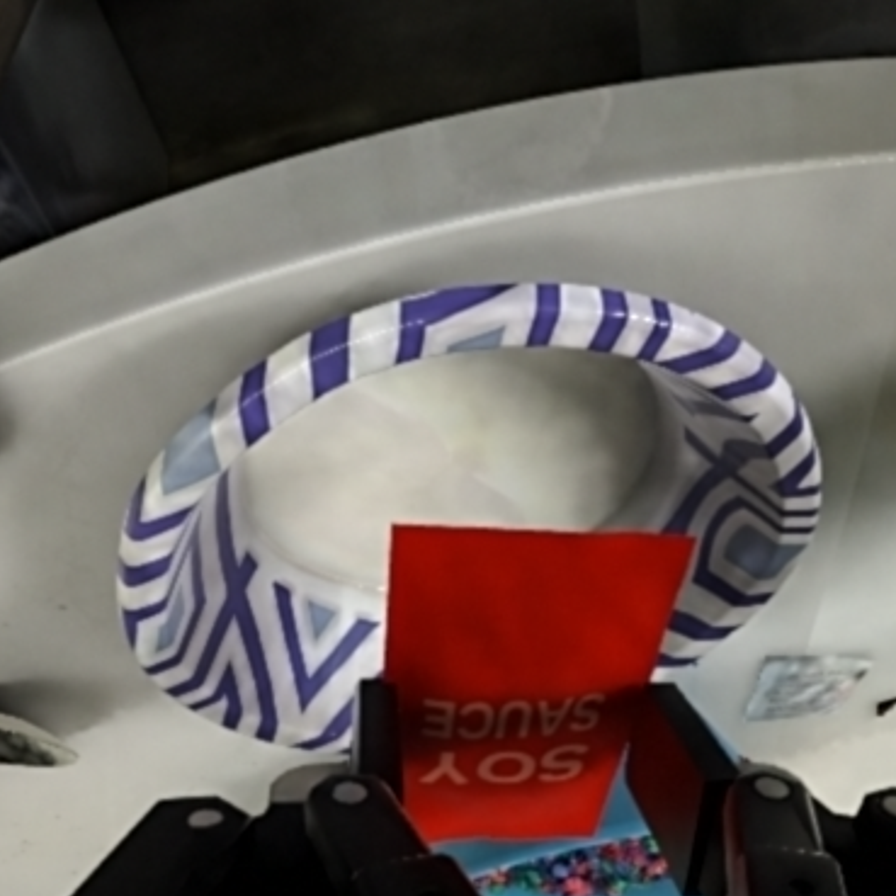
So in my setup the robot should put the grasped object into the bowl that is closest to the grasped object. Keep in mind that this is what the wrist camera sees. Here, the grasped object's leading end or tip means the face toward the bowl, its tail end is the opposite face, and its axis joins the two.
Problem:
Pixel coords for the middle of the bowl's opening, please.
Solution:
(485, 590)

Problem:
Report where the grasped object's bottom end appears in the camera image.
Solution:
(512, 711)

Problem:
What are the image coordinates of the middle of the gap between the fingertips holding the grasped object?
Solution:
(511, 724)

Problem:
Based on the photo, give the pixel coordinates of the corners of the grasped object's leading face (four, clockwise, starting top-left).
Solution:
(390, 520), (702, 531), (590, 837), (373, 839)

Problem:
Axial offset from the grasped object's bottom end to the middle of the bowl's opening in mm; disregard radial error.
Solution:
34.2 mm

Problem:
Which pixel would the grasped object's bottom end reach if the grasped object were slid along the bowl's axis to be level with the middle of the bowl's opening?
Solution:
(476, 559)

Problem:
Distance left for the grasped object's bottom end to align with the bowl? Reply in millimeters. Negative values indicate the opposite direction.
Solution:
-0.2

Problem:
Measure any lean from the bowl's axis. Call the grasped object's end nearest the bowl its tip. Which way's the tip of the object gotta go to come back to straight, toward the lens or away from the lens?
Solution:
Toward

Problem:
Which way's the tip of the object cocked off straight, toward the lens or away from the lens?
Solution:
Away

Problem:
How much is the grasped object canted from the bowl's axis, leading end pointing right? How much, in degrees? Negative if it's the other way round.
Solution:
+4

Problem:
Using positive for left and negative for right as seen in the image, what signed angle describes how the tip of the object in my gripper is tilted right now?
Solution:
-4°

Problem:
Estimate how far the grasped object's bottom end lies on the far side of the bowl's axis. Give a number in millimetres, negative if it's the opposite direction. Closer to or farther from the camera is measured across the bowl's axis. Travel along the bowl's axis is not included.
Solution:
-11.7

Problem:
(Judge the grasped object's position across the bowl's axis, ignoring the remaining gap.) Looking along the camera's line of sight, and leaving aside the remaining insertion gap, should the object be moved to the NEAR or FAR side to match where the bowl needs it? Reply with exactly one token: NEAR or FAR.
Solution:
FAR
